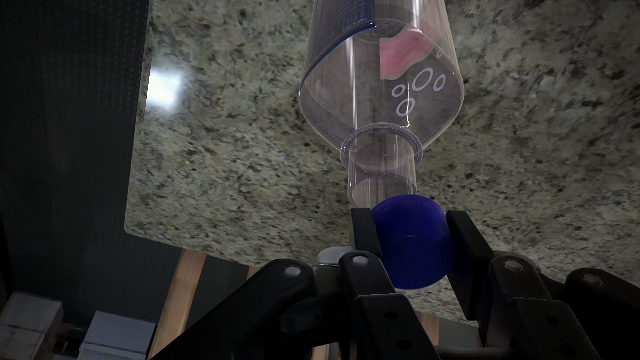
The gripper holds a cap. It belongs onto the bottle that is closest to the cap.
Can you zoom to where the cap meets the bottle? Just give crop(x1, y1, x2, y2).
crop(320, 90, 510, 280)
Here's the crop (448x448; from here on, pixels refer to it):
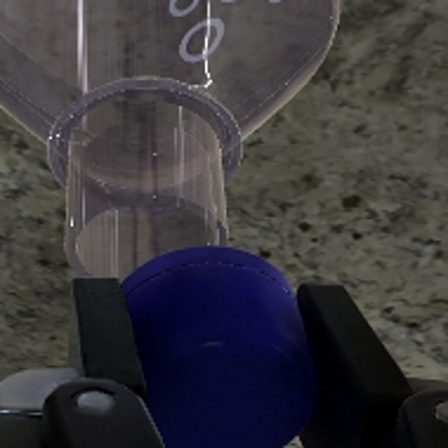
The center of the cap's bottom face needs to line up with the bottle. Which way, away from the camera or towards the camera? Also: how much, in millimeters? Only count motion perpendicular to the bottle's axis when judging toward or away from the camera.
towards, 10.2 mm
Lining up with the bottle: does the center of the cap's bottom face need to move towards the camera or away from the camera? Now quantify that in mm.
towards, 10.2 mm
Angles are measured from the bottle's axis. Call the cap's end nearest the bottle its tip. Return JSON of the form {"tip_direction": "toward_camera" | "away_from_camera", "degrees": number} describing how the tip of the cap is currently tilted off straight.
{"tip_direction": "away_from_camera", "degrees": 12}
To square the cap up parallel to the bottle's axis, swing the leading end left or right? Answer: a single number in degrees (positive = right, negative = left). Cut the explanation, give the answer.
5
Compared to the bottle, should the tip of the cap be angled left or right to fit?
Right.
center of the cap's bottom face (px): (200, 320)
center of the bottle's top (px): (146, 249)
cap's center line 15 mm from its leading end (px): (213, 388)
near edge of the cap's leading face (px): (196, 245)
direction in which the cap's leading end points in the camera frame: [0.02, -0.59, 0.81]
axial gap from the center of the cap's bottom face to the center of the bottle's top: 6.4 mm
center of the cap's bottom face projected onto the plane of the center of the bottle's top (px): (198, 287)
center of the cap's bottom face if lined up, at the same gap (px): (146, 281)
